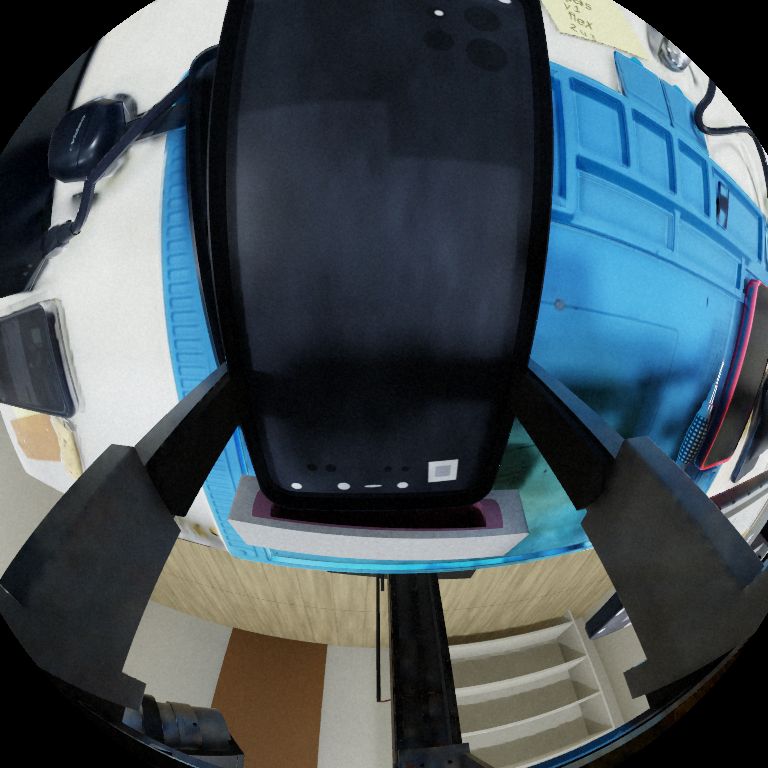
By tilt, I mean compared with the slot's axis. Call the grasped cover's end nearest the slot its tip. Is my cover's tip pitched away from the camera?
No.
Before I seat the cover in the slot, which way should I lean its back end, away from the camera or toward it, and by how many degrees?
Toward the camera, by 12 degrees.
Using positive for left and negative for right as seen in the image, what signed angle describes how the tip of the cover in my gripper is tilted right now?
-5°
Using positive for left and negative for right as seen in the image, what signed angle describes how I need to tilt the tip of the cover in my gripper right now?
5°
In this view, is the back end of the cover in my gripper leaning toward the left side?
Yes
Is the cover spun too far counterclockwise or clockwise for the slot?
Counterclockwise
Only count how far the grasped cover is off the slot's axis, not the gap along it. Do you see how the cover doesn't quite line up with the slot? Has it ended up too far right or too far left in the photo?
It's ended up too far left.
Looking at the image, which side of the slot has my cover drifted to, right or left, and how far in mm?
Left, 1.9 mm
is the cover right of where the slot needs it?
no
